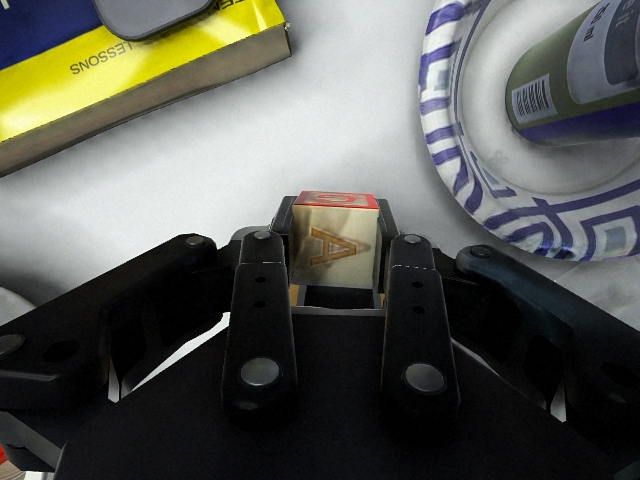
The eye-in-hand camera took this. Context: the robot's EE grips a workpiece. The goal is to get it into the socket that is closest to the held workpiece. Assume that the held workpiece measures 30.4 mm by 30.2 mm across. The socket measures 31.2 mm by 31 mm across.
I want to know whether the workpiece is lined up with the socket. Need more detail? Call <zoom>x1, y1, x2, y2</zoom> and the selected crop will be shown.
<zoom>190, 150, 450, 410</zoom>
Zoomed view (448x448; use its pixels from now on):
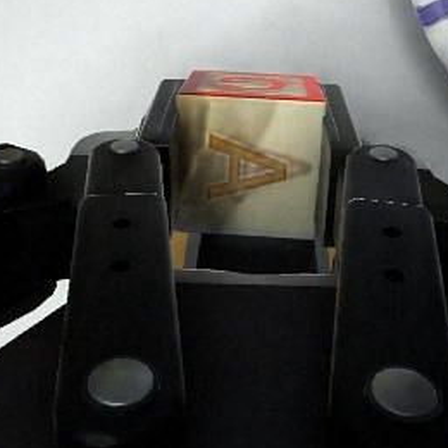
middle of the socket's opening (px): [256, 272]
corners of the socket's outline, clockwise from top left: [200, 230], [314, 237], [322, 321], [190, 312]
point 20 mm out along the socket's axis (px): [262, 209]
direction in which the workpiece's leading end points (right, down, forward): [-0.04, 0.96, 0.29]
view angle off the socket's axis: 48°
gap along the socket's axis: 20.7 mm
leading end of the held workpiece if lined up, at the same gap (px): [262, 206]
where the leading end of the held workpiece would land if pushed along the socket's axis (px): [240, 277]
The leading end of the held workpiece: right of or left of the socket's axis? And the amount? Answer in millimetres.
left, 4.0 mm
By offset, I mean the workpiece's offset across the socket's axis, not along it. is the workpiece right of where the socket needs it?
no
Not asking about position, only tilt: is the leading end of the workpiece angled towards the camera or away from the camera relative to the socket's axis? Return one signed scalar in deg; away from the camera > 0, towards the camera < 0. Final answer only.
-15
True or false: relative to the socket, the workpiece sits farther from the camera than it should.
False
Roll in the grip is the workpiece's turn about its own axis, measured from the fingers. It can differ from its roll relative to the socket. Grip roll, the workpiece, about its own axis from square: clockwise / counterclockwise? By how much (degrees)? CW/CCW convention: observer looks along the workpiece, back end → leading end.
clockwise, 2°
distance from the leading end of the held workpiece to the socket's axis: 4.6 mm
